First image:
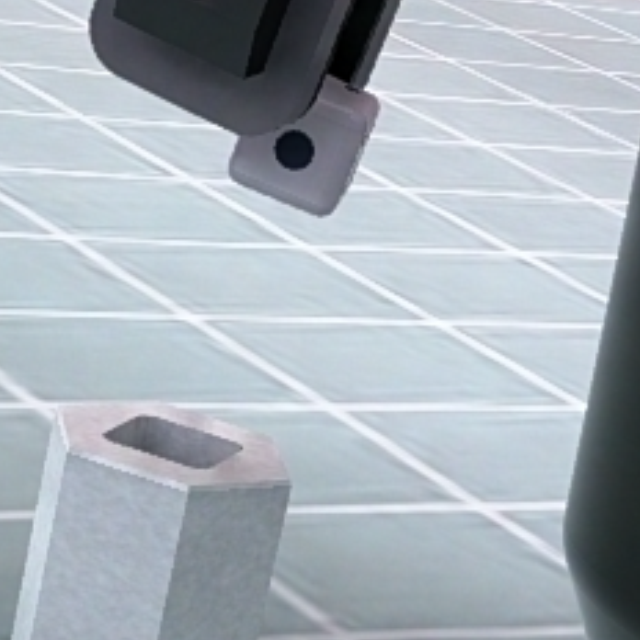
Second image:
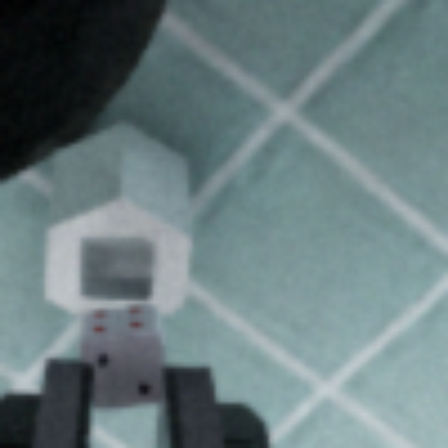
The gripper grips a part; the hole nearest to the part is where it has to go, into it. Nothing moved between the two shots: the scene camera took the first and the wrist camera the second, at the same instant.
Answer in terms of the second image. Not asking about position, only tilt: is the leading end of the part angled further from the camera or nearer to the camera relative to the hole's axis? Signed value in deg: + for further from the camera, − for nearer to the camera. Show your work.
Leading end at [123, 338]
10 mm back along its center line: [123, 370]
If it were straight, that would be at [122, 380]
The difference has a component of 9.8 px nearer to the camera
At about 5.91 px/mm, that's 9.8 / 5.91 = 1.7 mm
Its back end leans asin(1.7 / 10) = 10° that way, so its leading end points further from the camera
So: 10
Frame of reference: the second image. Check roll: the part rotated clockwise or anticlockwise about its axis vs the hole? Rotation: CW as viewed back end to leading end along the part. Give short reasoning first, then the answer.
Across its leading end, its midline runs from [84, 343] to [163, 333]
Matched to the hole, that would run from [84, 336] to [163, 340]
So it's rolled about 12° anticlockwise
So: Anticlockwise
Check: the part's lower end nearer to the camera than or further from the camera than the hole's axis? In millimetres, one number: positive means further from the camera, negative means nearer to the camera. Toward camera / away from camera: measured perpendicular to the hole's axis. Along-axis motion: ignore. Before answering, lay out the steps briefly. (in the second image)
The second image: leading end at [123, 338], hole at [117, 268]
The first image: leading end at [283, 190], hole at [173, 441]
Let g be the gap along the axis, d the offset away from the second image's camera, and s the offset to the right in the second image
s ≈ 1.3 mm
In the second image it looks 9.8 mm out along the axis: 0.53 g + 0.85 d = 9.8
In the first image it looks 26.3 mm out along the axis: 0.95 g + 0.09 d - 0.29 s = 26.3
Solving: g = 28.7 mm, d = -6.4 mm
So: -6.4
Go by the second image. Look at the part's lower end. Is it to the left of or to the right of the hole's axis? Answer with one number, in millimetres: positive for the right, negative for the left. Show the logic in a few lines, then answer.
Leading end at [123, 338], hole at [117, 268]
Gap along the axis ≈ 28.6 mm
Pushed straight in, it lands at [125, 235]
Its miss has a component of 8.1 px to the right
Scale that way ≈ 6.23 px/mm
Offset = 8.1 / 6.23 = 1.3 mm
So: 1.3
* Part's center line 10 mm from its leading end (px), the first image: [320, 97]
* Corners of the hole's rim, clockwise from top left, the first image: [96, 436], [143, 412], [248, 446], [204, 472]
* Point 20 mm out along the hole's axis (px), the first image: [211, 254]
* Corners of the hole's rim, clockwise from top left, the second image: [81, 234], [157, 239], [151, 302], [78, 297]
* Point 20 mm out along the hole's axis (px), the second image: [114, 339]
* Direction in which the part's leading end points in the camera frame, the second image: [0.07, -0.51, 0.86]
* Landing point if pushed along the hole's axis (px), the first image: [225, 462]
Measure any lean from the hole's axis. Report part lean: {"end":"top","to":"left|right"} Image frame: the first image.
{"end":"top","to":"right"}
